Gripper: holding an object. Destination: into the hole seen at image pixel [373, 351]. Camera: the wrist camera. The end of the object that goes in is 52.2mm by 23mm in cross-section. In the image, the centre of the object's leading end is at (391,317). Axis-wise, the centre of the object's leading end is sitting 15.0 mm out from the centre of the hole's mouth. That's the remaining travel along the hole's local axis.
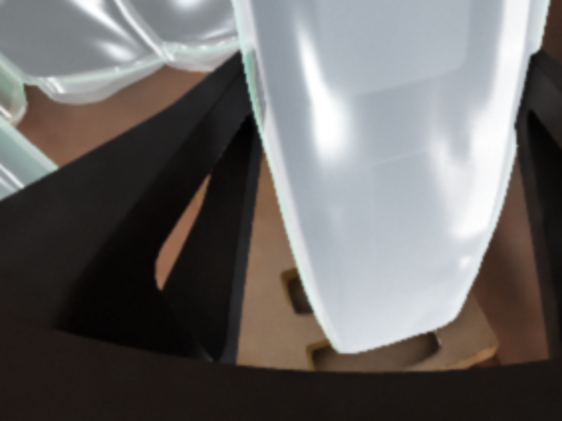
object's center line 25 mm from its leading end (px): (391,294)
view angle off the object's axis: 21°
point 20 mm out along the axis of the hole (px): (367,343)
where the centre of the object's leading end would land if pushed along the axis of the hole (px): (394,325)
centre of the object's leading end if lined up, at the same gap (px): (369,345)
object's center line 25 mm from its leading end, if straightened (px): (385,302)
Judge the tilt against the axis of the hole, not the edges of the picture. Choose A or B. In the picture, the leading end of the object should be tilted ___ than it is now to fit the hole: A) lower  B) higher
B
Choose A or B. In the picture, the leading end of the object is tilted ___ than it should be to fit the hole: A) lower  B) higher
A
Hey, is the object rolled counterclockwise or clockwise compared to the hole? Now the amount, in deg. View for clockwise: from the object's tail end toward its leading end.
1° clockwise
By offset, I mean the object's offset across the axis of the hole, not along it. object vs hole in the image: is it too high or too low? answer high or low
high
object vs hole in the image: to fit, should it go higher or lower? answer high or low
low
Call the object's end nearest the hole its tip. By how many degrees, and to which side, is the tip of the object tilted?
4° to the left
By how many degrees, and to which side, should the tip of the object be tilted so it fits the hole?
4° to the right
